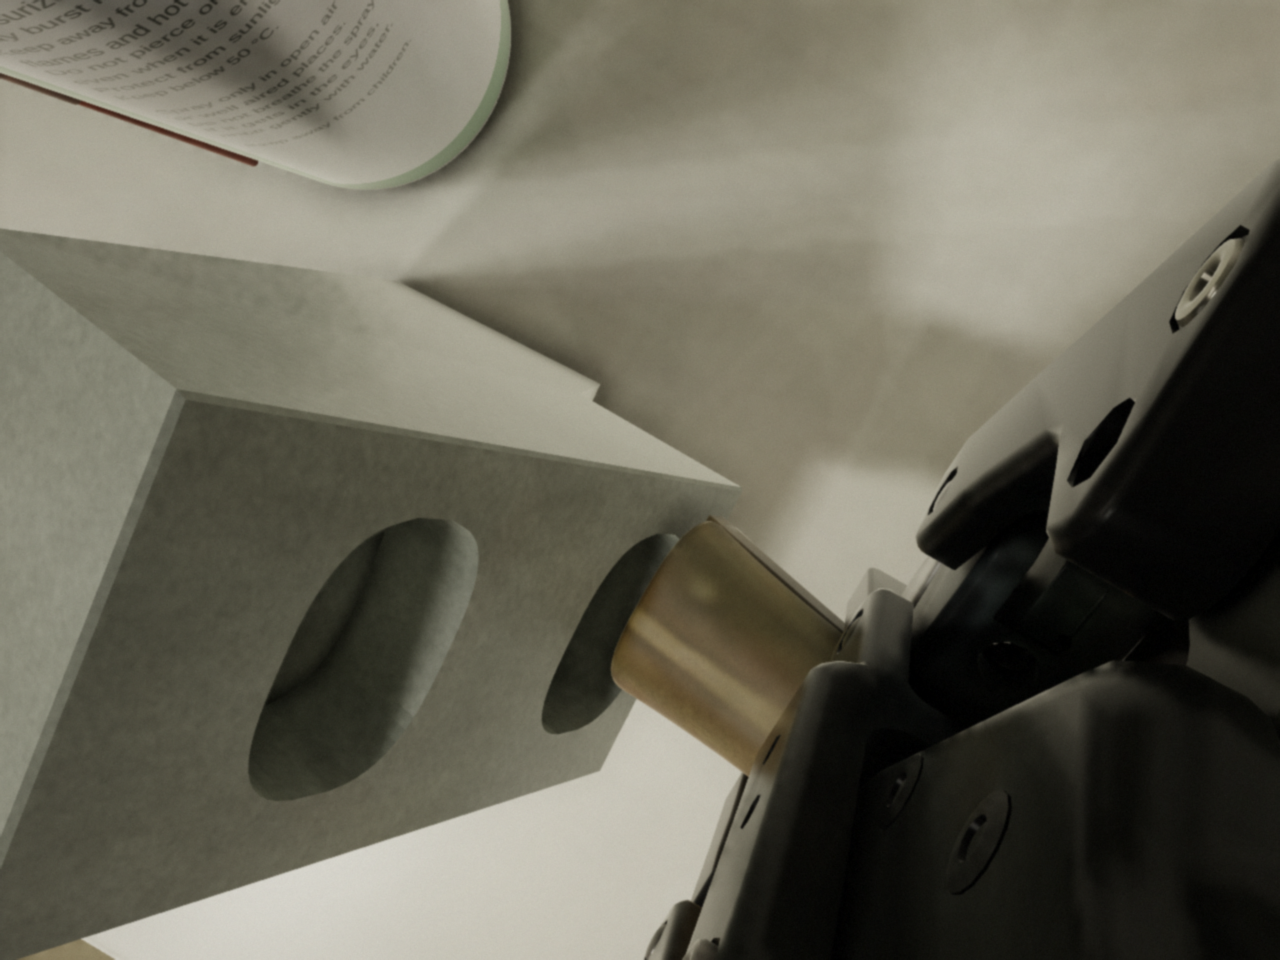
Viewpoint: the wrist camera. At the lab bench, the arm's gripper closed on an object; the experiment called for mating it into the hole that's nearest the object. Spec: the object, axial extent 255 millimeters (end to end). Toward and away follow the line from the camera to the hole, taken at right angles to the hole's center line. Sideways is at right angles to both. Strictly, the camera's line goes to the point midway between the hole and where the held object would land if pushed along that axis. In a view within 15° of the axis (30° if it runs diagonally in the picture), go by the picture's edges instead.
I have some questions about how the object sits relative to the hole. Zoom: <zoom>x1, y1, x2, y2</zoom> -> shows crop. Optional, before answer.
<zoom>460, 370, 920, 830</zoom>
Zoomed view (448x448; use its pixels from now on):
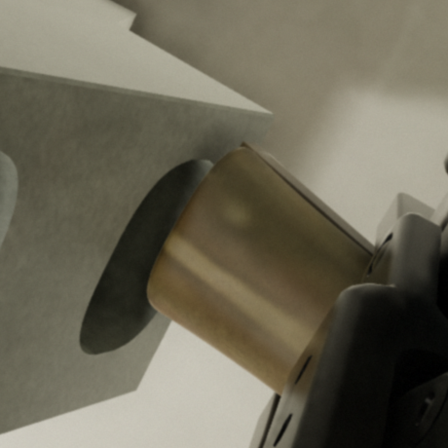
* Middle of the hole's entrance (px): (152, 258)
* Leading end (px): (202, 222)
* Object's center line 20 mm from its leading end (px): (291, 292)
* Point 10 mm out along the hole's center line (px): (196, 290)
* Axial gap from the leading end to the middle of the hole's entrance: 3.2 mm
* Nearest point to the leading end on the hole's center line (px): (166, 268)
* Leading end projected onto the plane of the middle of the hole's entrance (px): (188, 212)
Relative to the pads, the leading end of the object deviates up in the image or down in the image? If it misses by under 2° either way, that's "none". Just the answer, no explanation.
none
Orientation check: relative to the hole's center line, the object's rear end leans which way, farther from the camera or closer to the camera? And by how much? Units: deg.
Closer, 1°
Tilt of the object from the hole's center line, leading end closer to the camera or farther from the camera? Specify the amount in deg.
Farther, 1°
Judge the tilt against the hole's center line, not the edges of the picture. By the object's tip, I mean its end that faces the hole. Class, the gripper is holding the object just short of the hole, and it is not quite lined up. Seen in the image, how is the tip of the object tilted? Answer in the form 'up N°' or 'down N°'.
up 4°
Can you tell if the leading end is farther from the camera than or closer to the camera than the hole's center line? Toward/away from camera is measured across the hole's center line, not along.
Farther
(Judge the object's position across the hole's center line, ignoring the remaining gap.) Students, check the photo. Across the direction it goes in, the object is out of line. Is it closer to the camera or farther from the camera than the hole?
Farther
